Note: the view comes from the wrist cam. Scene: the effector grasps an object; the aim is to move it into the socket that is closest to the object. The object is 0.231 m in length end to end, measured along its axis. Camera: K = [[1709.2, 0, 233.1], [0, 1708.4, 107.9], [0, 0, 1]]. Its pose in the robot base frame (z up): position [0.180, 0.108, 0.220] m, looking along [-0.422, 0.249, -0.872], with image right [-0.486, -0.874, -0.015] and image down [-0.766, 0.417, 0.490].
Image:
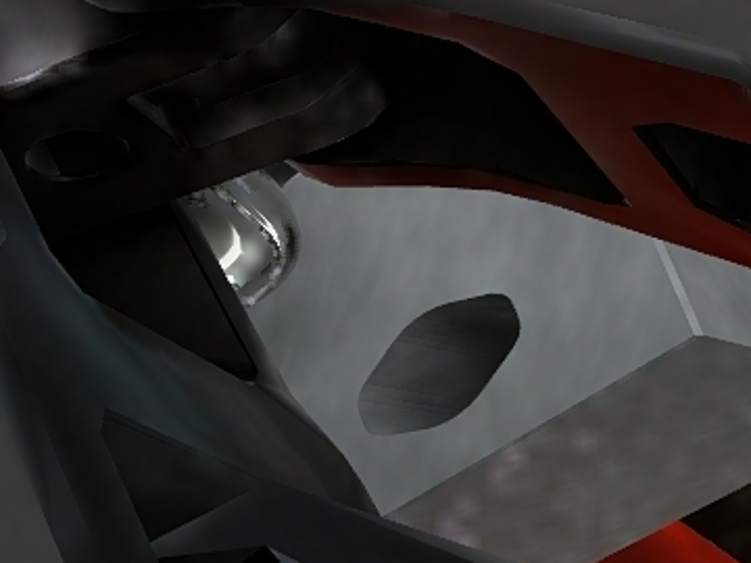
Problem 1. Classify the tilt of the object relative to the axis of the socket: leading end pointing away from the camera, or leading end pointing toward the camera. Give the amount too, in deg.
9° away

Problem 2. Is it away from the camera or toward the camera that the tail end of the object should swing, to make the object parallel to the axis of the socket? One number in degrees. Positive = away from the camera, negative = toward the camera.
9

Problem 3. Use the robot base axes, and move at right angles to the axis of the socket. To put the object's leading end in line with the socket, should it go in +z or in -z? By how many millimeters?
10 mm +z

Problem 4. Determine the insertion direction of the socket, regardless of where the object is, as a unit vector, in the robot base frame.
[-0.80, -0.36, -0.49]

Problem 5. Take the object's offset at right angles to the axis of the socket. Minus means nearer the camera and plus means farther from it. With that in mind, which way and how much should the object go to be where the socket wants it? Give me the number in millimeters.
-11 mm

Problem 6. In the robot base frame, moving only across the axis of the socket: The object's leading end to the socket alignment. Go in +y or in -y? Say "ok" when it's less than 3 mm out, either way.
-y

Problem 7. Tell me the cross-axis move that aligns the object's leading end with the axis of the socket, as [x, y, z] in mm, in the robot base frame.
[-2.9, -6.5, 9.5]

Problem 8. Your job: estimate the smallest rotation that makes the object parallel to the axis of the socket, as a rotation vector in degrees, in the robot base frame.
[-6, -7, 16]
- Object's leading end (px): [250, 292]
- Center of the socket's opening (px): [436, 366]
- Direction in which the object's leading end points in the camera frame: [0.51, 0.47, 0.72]
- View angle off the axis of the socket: 39°
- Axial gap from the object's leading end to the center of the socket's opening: 18 mm
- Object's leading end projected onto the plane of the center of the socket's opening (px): [364, 316]
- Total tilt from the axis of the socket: 19°
